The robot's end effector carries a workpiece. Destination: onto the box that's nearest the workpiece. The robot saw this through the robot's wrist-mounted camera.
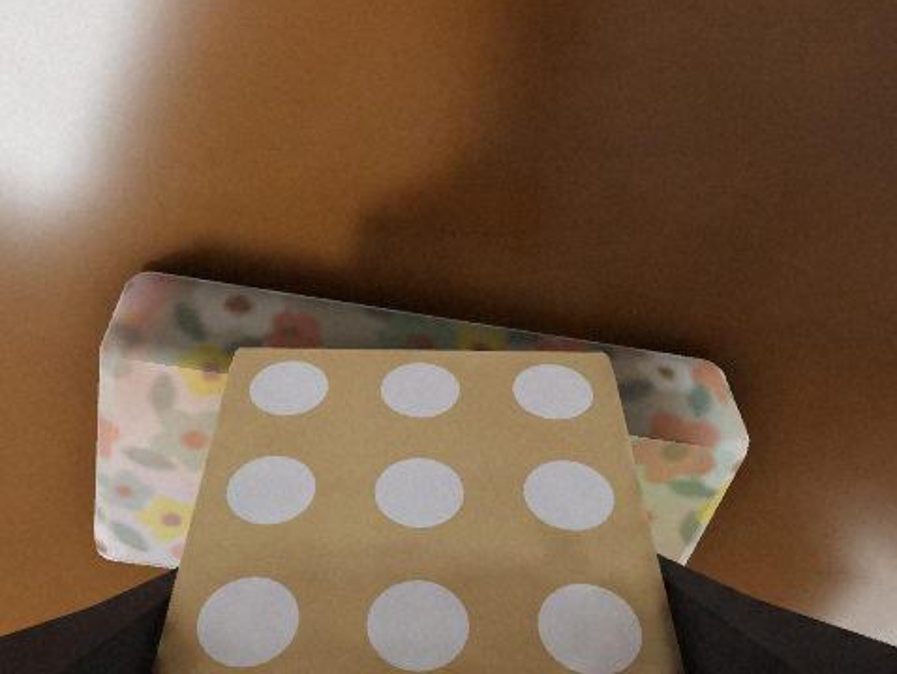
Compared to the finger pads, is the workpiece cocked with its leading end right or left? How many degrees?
0°
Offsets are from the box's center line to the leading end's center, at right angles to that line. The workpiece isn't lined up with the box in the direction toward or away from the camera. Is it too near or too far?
Too near
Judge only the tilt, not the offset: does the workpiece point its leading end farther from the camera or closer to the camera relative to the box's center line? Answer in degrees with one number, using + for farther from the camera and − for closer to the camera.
0
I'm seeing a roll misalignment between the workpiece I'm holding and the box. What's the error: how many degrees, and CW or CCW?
11° CCW
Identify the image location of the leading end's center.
[419, 476]
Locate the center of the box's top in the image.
[406, 506]
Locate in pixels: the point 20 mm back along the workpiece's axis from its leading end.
[418, 583]
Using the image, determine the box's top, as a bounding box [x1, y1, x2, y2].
[92, 343, 758, 637]
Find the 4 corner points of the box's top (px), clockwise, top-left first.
[99, 343], [758, 443], [650, 637], [92, 563]
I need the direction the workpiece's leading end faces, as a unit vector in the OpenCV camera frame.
[0.03, -0.55, 0.84]
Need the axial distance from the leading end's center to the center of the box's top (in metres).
0.0047
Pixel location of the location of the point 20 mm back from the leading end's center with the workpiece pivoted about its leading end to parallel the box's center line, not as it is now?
[420, 583]
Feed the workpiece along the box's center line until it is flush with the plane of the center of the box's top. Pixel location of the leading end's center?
[419, 454]
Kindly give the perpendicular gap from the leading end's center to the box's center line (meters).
0.0129
